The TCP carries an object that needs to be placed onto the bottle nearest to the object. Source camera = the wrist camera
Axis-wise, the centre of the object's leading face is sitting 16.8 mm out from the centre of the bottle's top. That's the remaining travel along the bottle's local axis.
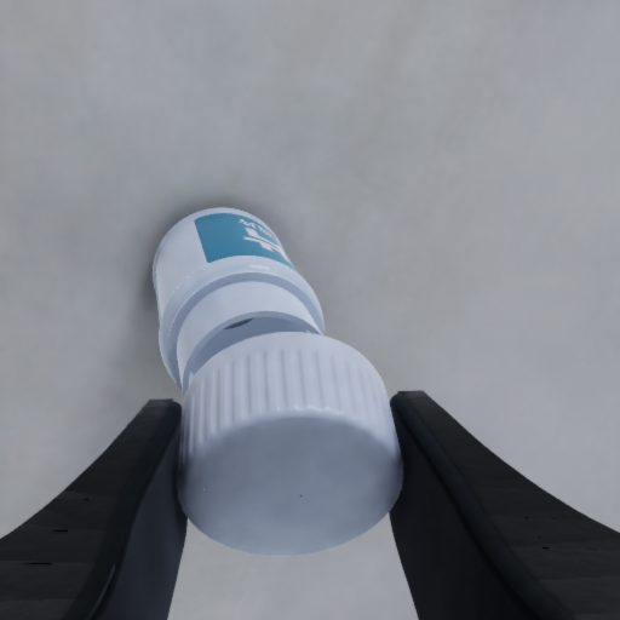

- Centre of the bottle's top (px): [260, 382]
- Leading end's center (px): [285, 409]
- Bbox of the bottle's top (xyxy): [182, 311, 335, 448]
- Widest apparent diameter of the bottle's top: 156 px
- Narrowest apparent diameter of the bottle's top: 134 px
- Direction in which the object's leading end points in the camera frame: [-0.09, -0.60, 0.80]
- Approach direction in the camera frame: [-0.23, -0.38, 0.90]
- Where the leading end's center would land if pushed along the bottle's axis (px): [268, 366]
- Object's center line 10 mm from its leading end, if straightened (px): [297, 440]

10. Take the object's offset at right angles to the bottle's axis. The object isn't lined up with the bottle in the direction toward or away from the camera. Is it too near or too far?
Too near

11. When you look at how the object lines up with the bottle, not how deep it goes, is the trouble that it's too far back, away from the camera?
No

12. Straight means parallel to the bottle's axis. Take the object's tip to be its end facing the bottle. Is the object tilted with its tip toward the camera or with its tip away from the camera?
It's tilted 11° with its tip toward the camera.

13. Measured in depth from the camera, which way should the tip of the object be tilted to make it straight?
Away from the camera
